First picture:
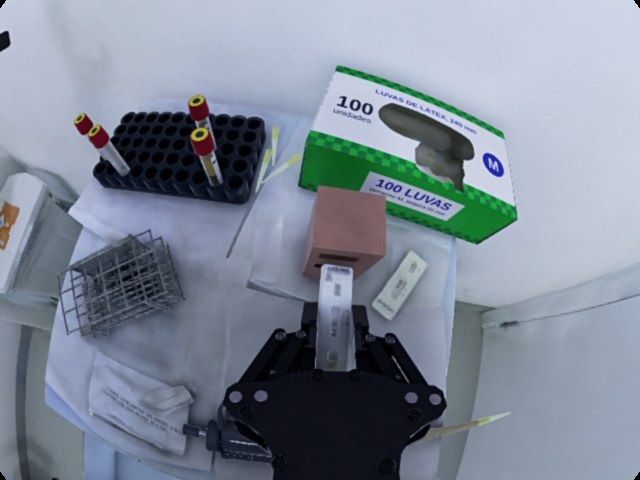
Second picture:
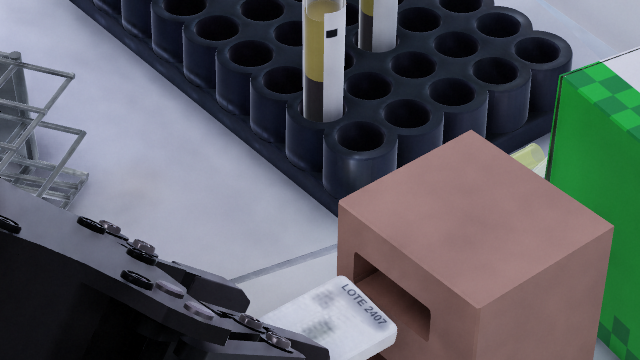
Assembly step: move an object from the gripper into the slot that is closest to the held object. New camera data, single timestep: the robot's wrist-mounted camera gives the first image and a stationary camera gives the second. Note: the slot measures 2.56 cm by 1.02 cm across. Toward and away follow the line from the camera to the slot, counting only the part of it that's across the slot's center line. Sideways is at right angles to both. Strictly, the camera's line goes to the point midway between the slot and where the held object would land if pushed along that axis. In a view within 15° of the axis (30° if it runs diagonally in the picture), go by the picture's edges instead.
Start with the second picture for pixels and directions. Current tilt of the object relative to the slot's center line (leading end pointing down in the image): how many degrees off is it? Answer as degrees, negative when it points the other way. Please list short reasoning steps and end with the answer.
Leading end at [370, 306]
10 mm back along its center line: [336, 325]
If it were straight, that would be at [336, 326]
The difference has a component of 0.9 px up in the image
At about 4.56 px/mm, that's 0.9 / 4.56 = 0.2 mm
Its tail end leans asin(0.2 / 10) = 1° that way, so its leading end points down in the image
Answer: 1

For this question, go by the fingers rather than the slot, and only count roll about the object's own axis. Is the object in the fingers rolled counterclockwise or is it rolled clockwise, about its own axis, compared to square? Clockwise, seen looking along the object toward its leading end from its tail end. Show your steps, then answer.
Across its leading end, its midline runs from [341, 279] to [399, 335]
Square in the fingers, that would run from [341, 287] to [400, 326]
So it's rolled about 15° clockwise
Answer: clockwise

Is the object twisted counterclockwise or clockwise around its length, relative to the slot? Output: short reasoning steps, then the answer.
Across its leading end, its midline runs from [341, 279] to [399, 335]
Matched to the slot, that would run from [341, 283] to [400, 330]
So it's rolled about 8° clockwise
Answer: clockwise

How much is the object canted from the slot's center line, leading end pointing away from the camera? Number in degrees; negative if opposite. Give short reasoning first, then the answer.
If it were straight, the object would be seen about 60° from end-on
It's seen about 58° from end-on
Its tail end leans 60 - 58 = 2° closer to the camera, so its leading end points farther from the camera
Answer: 2

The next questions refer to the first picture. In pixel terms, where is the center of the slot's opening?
[338, 257]

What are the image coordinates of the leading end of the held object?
[337, 266]

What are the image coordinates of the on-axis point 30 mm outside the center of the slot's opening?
[335, 304]

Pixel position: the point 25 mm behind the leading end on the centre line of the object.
[334, 305]

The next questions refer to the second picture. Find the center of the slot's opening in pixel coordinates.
[391, 296]

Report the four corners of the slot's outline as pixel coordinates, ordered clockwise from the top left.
[354, 250], [431, 310], [428, 343], [353, 283]

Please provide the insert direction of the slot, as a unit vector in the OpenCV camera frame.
[0.76, -0.40, 0.51]

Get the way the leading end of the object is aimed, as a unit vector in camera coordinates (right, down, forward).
[0.76, -0.37, 0.53]

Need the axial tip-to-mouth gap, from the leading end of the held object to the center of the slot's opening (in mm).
5.8

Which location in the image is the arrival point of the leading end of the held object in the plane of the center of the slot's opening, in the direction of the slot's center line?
[389, 295]

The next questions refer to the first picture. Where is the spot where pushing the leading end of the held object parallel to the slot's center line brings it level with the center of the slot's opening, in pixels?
[338, 257]

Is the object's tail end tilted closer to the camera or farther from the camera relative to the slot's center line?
closer

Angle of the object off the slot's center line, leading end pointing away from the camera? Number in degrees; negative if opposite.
2

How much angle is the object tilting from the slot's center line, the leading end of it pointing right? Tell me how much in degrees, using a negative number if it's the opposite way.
-1

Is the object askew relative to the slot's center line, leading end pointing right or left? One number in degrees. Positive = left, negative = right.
1
